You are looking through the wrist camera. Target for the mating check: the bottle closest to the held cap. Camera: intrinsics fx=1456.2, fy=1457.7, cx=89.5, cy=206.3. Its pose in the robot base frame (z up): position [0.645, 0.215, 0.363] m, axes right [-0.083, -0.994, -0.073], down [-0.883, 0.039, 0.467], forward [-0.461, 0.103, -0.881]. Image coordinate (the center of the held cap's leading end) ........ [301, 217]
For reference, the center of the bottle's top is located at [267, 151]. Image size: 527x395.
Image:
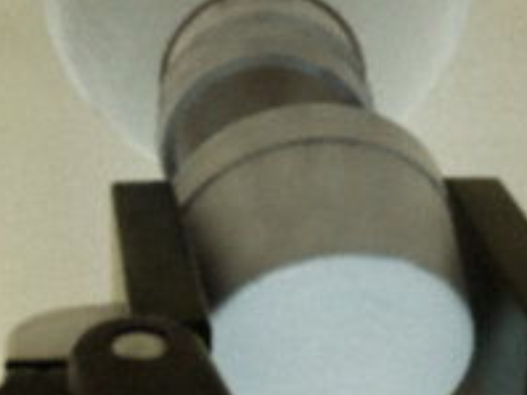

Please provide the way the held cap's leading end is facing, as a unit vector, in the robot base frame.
[0.21, 0.09, -0.97]
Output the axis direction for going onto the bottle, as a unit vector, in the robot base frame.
[0.00, 0.00, -1.00]
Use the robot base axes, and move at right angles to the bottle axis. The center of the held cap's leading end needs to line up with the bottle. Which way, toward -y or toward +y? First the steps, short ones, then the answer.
Move to the right ≈ -3.1 mm, along [0.07, -1.00, 0.00]
Move away from the viewer ≈ -5.1 mm, along [-1.00, -0.07, 0.00]
y: -3.1 × -1.0 + -5.1 × -0.07 = 3.5 mm
So: +y
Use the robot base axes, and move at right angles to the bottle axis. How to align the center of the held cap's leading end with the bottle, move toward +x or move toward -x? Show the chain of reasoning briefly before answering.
Move to the right ≈ -3.1 mm, along [0.07, -1.00, 0.00]
Move away from the viewer ≈ -5.1 mm, along [-1.00, -0.07, 0.00]
x: -3.1 × 0.07 + -5.1 × -1.0 = 4.9 mm
So: +x
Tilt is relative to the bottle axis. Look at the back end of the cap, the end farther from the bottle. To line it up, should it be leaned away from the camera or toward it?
Toward it
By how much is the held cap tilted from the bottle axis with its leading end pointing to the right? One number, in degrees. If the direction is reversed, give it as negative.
-4
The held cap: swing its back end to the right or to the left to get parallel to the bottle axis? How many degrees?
Left, 4°
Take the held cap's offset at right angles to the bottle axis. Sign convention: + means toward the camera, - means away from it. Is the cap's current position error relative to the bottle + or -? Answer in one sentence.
The error is -.
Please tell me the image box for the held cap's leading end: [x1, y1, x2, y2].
[160, 101, 444, 320]
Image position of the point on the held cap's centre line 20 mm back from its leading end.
[328, 340]
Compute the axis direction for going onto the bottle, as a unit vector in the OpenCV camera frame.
[0.07, -0.47, 0.88]
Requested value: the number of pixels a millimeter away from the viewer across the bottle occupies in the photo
7.6
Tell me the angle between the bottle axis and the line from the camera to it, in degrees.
26°
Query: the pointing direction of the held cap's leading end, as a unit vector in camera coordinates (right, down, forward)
[-0.03, -0.64, 0.77]
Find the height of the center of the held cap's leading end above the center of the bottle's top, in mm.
7.7 mm
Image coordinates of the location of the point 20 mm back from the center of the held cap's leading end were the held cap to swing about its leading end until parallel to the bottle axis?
[312, 309]
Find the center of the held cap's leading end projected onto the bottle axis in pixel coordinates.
[270, 180]
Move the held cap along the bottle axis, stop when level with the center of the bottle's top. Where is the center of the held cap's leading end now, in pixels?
[297, 187]
